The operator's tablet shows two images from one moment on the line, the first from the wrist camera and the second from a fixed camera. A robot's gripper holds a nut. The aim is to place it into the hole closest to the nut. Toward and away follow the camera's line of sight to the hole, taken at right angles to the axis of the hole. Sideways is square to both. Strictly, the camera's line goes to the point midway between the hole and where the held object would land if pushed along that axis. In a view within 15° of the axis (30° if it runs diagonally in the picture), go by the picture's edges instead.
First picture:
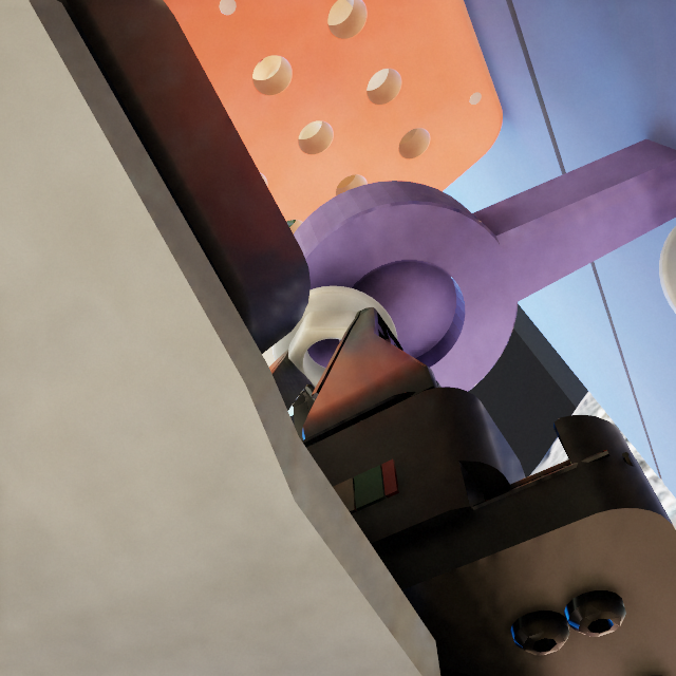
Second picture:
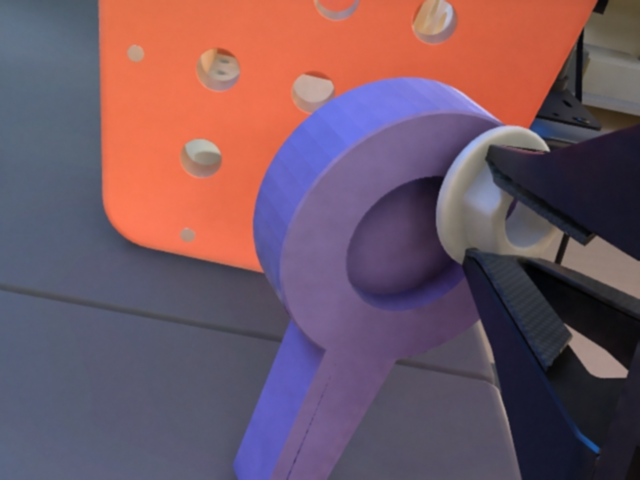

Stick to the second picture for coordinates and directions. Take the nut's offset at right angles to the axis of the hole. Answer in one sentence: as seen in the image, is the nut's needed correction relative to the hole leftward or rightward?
Its needed correction is leftward.
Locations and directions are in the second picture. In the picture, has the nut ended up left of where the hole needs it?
No
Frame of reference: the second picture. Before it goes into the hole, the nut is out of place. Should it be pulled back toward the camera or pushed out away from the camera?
Pushed out
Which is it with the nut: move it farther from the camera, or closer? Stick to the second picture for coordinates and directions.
Move it farther from the camera, 1.2 mm.
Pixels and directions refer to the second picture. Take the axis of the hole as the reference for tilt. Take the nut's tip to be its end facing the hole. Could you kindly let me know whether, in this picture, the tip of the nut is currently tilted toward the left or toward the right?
The tip is tilted toward the left.
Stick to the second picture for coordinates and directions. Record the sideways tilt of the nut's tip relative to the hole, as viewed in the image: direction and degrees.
Left, 12°
